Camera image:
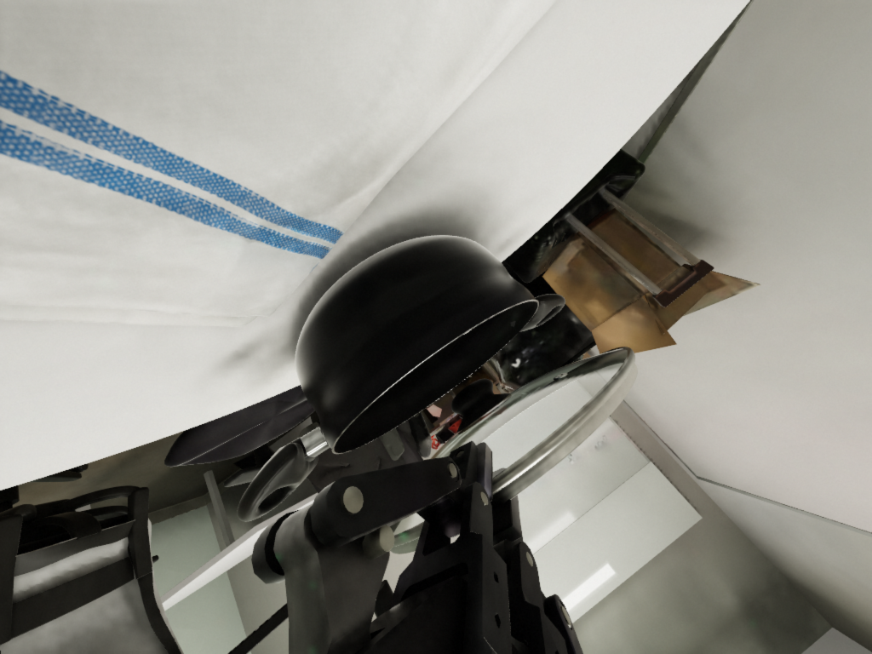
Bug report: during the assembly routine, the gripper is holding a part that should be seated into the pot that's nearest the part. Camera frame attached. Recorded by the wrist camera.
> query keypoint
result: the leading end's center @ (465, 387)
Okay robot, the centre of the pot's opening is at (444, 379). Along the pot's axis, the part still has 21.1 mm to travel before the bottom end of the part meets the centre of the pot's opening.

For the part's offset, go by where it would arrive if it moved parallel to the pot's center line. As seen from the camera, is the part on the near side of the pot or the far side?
near
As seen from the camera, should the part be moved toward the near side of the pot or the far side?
far
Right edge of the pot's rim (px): (534, 313)
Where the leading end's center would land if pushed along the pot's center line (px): (452, 369)
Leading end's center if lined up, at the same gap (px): (456, 396)
